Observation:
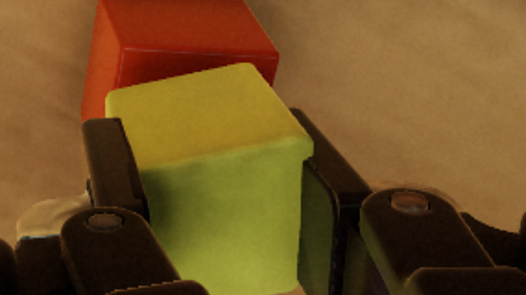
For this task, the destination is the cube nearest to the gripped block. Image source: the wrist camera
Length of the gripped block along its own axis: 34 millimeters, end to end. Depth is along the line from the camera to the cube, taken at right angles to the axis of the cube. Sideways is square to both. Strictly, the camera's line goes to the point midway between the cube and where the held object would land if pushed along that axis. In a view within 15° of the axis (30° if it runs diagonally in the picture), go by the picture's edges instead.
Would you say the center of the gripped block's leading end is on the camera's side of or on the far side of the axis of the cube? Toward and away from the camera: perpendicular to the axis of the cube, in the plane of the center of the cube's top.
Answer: Camera's side

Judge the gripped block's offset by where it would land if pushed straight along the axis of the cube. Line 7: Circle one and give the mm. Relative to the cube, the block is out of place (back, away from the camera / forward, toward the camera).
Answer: Forward, toward the camera, 3 mm

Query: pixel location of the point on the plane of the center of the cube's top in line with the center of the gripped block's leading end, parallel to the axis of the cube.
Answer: (166, 117)

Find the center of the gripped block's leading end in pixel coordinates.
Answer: (177, 142)

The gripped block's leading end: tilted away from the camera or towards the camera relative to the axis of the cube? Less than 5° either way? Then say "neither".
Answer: Away

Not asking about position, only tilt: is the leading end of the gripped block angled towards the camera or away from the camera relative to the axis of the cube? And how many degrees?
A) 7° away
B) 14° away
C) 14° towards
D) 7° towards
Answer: A

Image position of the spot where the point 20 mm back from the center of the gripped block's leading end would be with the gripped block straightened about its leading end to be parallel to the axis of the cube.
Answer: (204, 202)

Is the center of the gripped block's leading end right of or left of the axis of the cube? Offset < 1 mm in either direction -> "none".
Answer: Left

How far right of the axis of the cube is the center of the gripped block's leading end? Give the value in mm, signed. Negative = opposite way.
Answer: -4

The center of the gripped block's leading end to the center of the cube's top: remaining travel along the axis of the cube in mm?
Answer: 10 mm

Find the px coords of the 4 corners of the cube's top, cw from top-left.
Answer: (119, 45), (283, 53), (249, 188), (98, 183)

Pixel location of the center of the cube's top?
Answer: (187, 120)

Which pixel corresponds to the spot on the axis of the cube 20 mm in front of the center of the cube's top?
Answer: (213, 175)
